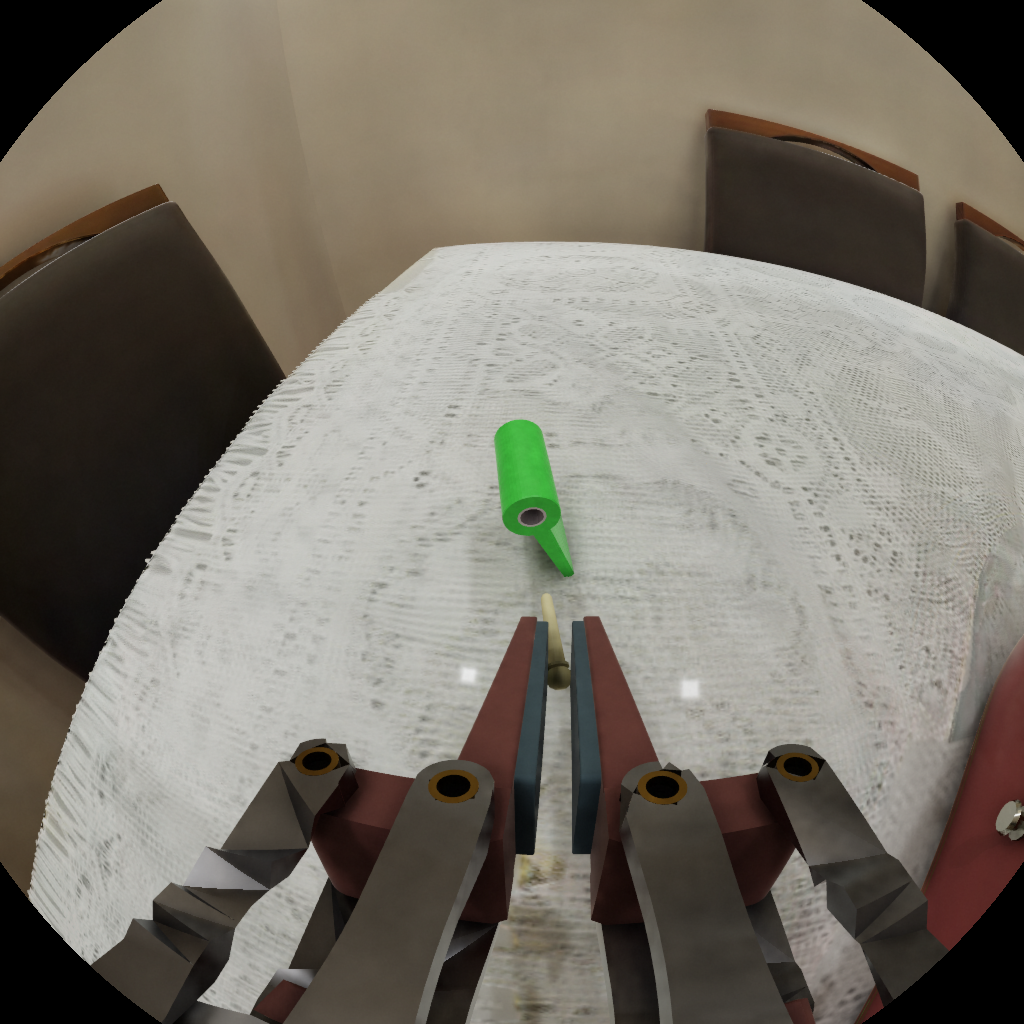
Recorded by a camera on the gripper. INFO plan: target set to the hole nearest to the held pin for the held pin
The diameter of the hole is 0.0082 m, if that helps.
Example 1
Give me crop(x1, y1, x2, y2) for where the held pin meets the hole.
crop(410, 400, 680, 670)
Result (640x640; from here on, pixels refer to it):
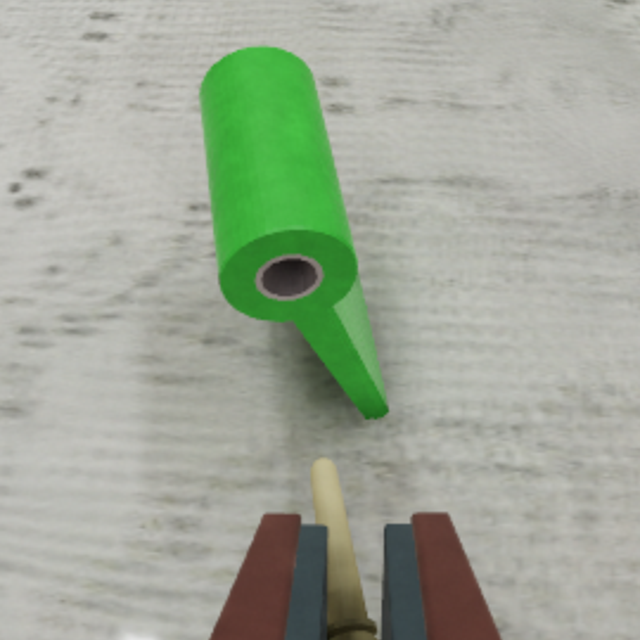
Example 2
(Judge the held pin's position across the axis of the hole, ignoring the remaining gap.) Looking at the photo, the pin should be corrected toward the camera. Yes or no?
Yes
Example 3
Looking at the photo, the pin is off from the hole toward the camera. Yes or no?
No
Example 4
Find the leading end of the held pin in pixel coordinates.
(322, 463)
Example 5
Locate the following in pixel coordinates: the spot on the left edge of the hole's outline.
(261, 282)
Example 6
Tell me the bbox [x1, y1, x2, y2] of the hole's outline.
[261, 258, 316, 296]
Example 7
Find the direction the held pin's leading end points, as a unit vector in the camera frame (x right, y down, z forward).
[-0.10, -0.74, 0.67]
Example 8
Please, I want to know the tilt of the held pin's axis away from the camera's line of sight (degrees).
60
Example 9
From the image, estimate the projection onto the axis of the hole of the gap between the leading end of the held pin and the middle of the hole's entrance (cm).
2.99
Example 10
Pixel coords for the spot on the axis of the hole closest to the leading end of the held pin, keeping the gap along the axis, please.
(318, 455)
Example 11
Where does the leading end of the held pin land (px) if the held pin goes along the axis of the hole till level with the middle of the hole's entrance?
(292, 287)
